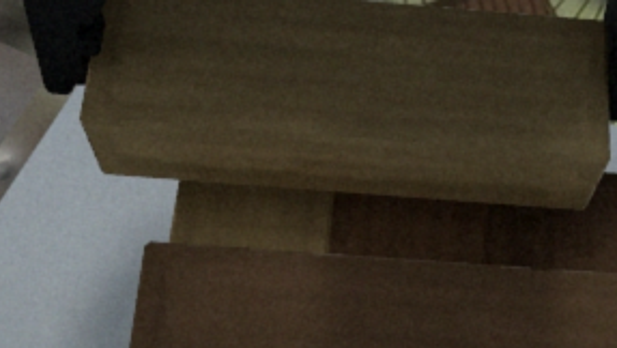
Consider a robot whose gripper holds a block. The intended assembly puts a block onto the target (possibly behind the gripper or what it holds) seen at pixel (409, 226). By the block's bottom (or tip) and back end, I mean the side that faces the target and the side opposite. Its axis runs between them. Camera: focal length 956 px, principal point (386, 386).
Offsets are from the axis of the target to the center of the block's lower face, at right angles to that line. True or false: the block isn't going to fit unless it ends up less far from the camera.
True
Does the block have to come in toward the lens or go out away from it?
in
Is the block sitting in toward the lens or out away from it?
out
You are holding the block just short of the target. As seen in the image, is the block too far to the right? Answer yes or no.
No
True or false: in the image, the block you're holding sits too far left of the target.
True
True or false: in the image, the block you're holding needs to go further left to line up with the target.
False
